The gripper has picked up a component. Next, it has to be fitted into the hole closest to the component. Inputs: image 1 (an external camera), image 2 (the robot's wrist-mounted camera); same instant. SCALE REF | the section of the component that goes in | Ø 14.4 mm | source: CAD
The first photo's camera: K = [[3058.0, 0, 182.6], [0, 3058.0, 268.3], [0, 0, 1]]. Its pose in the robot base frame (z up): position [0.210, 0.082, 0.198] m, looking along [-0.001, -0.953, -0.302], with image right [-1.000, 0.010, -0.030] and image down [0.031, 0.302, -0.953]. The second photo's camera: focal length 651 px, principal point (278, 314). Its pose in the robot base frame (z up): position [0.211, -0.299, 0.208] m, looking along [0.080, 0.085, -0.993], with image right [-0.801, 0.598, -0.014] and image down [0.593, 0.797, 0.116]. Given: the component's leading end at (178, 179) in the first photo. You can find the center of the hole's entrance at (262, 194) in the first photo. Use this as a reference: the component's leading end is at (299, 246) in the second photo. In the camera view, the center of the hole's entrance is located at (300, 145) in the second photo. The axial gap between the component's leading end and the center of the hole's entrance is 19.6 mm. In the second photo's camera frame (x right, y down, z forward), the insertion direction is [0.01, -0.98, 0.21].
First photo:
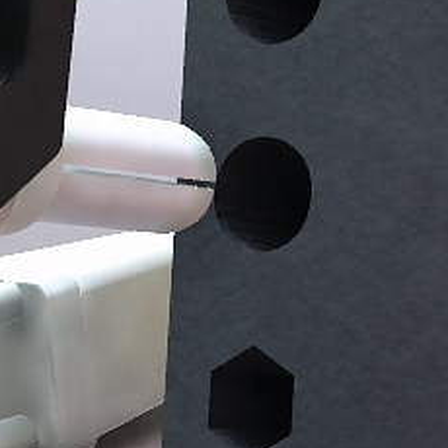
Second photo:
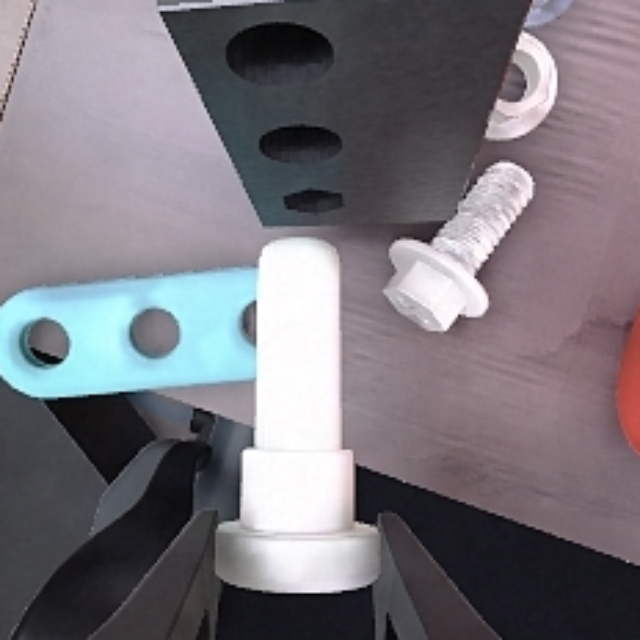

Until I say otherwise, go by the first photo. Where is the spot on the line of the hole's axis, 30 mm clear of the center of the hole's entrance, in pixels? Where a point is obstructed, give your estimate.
(130, 175)

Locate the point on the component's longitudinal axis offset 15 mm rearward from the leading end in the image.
(108, 170)

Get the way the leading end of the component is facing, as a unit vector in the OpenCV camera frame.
[0.58, 0.05, 0.81]

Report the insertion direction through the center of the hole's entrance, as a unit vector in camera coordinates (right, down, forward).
[0.57, 0.06, 0.82]

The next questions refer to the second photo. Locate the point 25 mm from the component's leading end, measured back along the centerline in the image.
(298, 386)

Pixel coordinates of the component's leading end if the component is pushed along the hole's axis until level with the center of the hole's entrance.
(299, 144)

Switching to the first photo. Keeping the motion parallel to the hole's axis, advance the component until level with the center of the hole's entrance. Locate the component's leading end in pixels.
(262, 191)

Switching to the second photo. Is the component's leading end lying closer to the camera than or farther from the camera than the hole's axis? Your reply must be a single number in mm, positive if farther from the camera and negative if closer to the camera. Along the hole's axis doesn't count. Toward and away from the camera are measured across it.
-0.4

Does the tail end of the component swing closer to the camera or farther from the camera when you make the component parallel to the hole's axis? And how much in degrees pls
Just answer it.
1 degree closer
